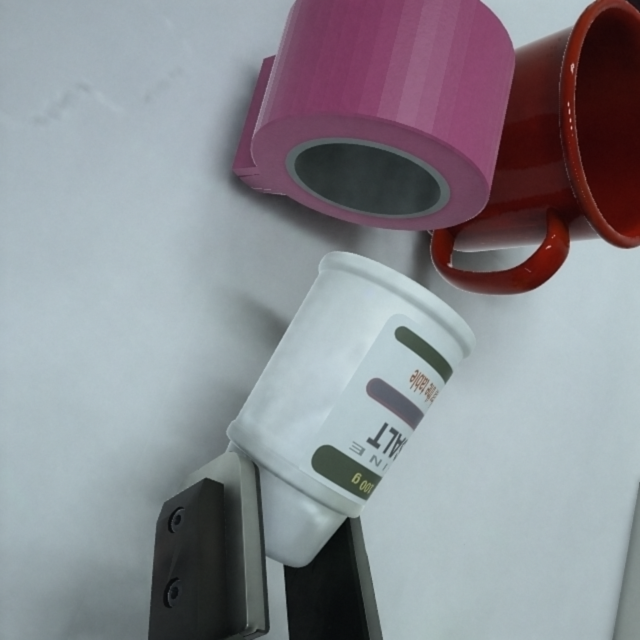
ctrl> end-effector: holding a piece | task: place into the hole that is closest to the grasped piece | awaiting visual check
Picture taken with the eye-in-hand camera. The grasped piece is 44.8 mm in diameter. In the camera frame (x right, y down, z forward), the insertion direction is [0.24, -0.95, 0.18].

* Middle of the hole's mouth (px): (366, 182)
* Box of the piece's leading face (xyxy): [327, 247, 477, 348]
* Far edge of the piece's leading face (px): (390, 317)
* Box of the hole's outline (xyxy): [294, 143, 440, 214]
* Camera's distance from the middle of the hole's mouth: 18.0 cm
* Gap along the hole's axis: 38.6 mm
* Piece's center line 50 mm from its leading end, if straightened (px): (356, 495)
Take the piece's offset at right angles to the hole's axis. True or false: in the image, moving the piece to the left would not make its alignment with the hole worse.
True
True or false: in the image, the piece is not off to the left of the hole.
True
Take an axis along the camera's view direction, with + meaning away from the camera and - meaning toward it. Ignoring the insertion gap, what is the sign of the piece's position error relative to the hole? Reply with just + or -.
-
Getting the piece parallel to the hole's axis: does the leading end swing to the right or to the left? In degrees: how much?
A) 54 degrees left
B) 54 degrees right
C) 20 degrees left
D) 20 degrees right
C
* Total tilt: 20 degrees
